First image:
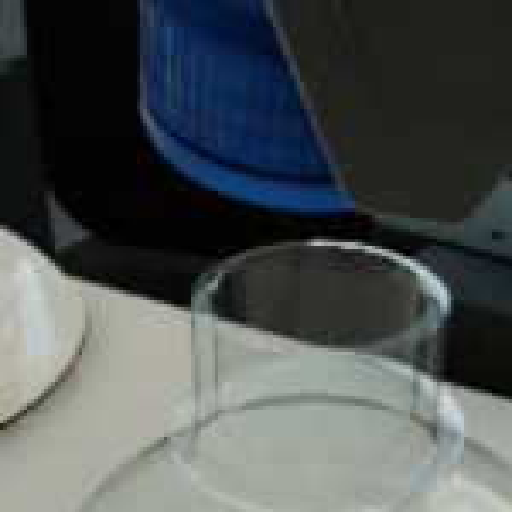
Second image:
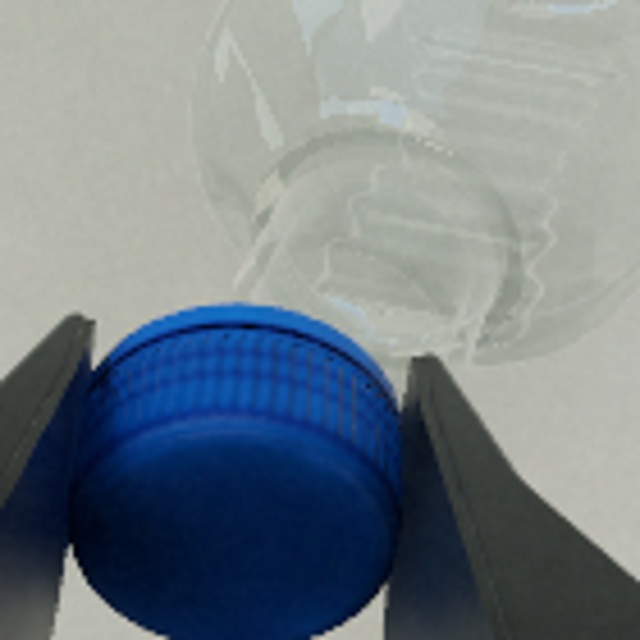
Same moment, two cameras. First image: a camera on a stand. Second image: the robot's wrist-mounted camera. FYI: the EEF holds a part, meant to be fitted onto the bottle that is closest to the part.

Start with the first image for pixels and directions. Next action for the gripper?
Tilt the part's tail end 6° to the left and 16° further from the camera, pivoting on its leading end. Shift the part 1.7 mm to the right and 5.3 mm nearer to the camera. Then slide it straight on.
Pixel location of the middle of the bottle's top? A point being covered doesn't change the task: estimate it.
x=317, y=293
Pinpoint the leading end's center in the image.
x=303, y=107
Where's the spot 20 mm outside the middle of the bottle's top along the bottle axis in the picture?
x=320, y=103
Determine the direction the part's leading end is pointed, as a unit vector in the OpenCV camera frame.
[-0.02, 0.65, 0.76]
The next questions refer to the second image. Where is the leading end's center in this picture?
x=240, y=429
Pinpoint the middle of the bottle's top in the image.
x=344, y=337
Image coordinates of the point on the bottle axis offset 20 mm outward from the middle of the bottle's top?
x=287, y=457
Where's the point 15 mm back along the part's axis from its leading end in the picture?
x=234, y=538
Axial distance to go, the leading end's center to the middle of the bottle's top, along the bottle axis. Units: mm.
18.0 mm
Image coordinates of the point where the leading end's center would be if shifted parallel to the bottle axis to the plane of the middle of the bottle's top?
x=294, y=324
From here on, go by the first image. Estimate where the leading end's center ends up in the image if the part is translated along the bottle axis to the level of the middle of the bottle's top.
x=302, y=270
